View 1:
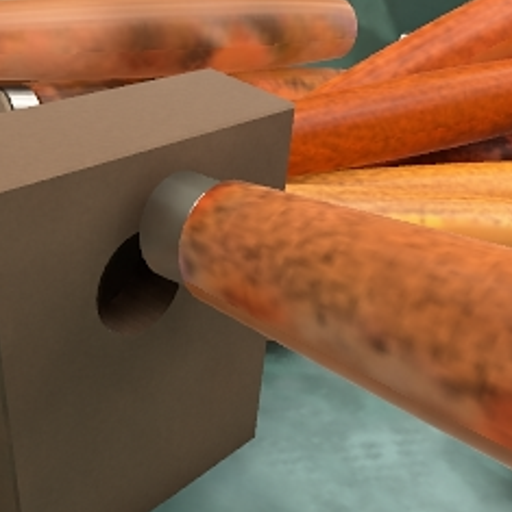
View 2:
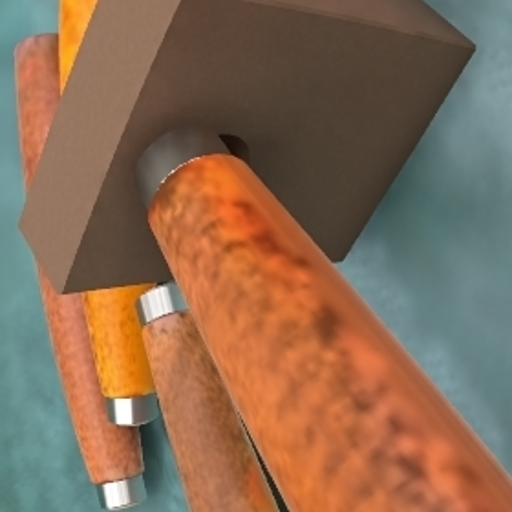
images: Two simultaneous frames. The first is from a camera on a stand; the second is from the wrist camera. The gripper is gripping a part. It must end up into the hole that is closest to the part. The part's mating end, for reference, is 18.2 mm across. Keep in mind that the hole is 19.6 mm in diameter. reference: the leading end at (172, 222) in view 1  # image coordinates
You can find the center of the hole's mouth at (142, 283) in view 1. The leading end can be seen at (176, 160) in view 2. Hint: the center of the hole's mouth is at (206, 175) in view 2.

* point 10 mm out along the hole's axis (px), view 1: (184, 307)
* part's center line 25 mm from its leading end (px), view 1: (291, 268)
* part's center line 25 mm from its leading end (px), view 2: (235, 252)
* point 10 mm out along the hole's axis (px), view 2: (232, 208)
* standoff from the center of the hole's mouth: 2 mm
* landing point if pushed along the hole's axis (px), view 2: (171, 154)
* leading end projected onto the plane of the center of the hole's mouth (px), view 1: (164, 218)
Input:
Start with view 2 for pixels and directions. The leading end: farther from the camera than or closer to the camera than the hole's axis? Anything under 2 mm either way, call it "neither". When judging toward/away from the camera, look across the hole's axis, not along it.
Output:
closer
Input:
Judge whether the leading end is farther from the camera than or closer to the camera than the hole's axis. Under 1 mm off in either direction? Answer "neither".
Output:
closer
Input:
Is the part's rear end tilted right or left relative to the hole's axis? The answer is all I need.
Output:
left
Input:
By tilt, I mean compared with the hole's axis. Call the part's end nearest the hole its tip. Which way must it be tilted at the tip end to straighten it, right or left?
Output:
left
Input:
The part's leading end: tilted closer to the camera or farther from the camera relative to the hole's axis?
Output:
farther
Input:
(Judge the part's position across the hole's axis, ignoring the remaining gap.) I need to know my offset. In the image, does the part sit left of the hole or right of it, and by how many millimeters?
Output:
Left of it, 3 mm
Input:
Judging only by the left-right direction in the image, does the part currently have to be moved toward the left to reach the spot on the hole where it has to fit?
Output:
No
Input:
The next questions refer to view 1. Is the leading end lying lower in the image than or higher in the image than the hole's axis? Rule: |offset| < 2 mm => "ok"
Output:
higher
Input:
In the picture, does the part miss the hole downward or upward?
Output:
It misses upward in the picture.
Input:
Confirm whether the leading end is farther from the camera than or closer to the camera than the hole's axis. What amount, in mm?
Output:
2 mm closer
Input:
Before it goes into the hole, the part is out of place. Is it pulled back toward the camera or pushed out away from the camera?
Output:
Pulled back
